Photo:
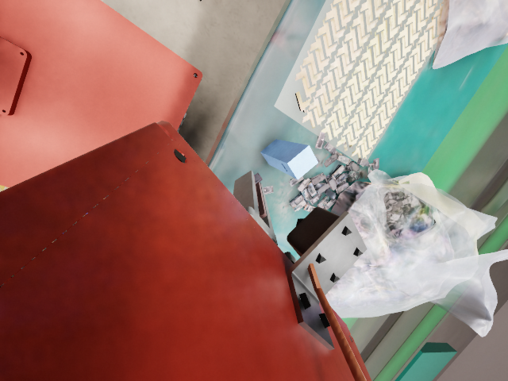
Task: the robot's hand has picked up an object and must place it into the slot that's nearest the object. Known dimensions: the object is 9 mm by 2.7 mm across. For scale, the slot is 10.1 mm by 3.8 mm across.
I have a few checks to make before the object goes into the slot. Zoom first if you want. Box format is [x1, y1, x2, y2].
[210, 130, 310, 230]
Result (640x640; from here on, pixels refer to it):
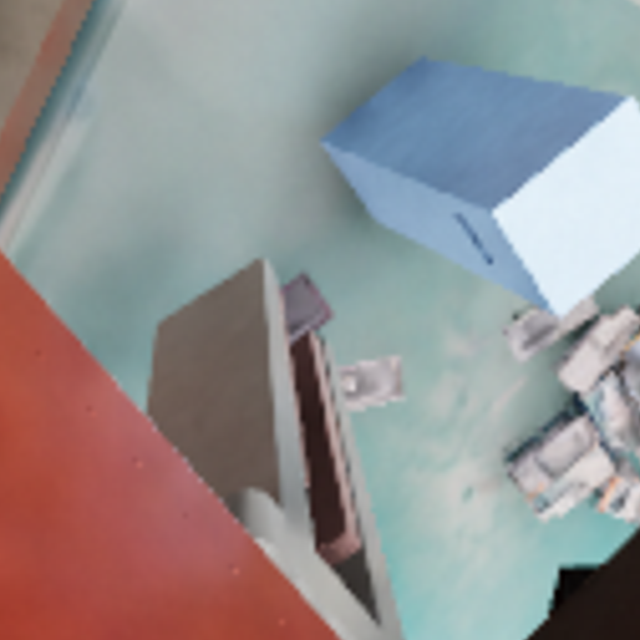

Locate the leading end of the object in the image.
(320, 293)

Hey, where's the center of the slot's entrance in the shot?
(473, 237)

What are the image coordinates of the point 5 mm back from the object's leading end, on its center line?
(295, 313)

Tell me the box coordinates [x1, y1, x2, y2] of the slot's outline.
[452, 210, 495, 264]

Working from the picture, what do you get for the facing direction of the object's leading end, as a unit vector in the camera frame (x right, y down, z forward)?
[0.78, -0.62, 0.00]

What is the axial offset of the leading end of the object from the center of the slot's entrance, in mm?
24

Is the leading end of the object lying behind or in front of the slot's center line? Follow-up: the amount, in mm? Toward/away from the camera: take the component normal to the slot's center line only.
Unclear from this view: probably between 9 mm in front and 5 mm behind. I'd look again from closer, or from another side.

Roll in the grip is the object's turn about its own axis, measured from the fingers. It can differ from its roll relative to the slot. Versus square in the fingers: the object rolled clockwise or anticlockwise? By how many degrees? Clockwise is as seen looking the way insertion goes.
Unclear from this view: probably between 33° clockwise and 9° anticlockwise. I'd look again from closer, or from another side.

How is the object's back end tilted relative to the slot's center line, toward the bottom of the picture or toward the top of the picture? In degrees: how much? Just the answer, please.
1° up

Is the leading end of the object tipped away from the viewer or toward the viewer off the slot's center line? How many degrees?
1° toward

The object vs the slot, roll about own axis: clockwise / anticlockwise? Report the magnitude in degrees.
Unclear from this view: probably between 27° clockwise and 14° anticlockwise. A closer look or another angle would help.
